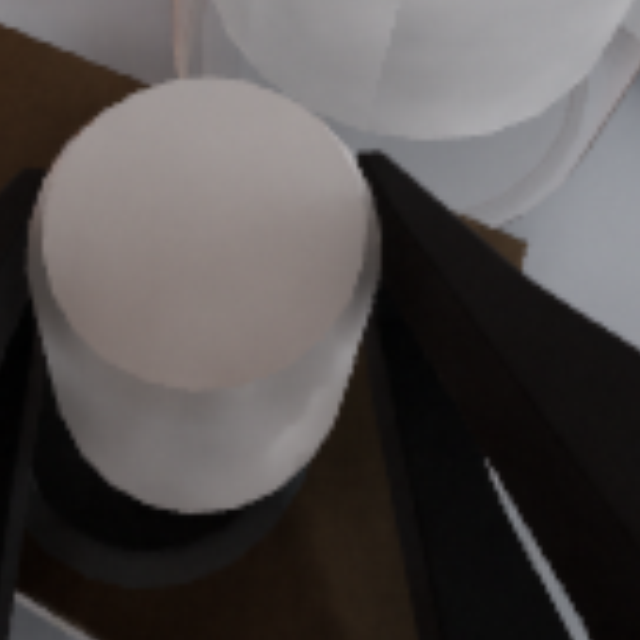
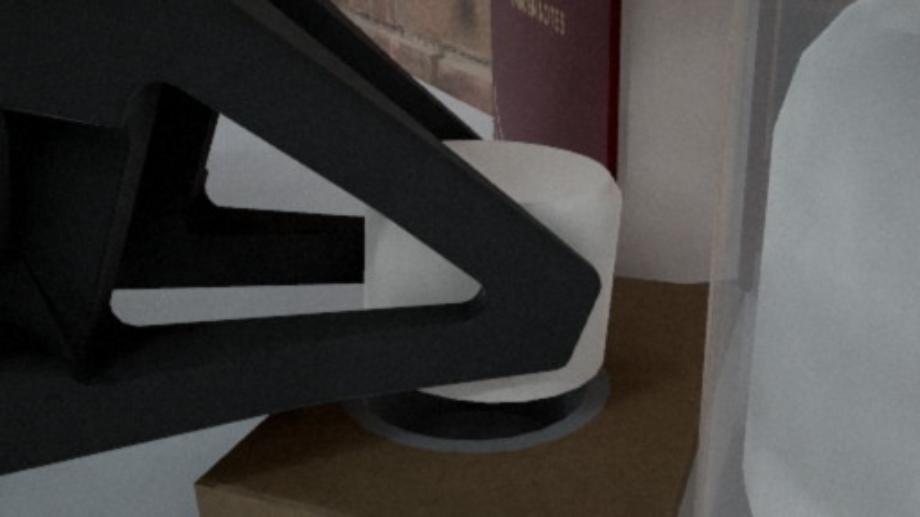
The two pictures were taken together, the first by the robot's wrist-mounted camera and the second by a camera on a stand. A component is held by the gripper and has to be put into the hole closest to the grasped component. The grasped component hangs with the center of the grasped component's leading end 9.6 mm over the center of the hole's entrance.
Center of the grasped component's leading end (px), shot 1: [200, 335]
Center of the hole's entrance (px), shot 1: [155, 372]
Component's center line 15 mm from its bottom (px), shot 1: [201, 280]
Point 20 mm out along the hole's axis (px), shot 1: [151, 319]
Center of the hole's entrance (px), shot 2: [472, 379]
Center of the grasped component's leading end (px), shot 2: [483, 343]
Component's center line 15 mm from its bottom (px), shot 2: [486, 256]
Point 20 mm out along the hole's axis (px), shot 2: [468, 270]
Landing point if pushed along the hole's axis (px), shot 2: [485, 396]
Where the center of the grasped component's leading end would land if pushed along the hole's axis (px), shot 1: [199, 359]
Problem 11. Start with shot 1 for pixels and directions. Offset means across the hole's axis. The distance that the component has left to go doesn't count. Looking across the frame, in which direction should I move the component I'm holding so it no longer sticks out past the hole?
To the left.
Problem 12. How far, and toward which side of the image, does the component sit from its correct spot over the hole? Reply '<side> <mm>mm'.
right 5.6mm
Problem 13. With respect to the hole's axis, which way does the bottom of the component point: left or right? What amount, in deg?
0 degrees
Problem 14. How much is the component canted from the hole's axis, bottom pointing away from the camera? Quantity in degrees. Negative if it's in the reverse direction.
-4
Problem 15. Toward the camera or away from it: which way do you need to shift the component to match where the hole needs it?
Toward
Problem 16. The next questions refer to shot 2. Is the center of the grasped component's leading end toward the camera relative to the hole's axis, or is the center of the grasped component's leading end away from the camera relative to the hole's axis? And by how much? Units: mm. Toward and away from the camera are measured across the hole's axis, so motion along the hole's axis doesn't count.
Toward, 5.5 mm
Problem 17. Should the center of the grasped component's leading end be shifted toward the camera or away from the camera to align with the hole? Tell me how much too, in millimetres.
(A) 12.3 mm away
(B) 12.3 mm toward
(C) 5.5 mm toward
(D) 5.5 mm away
D
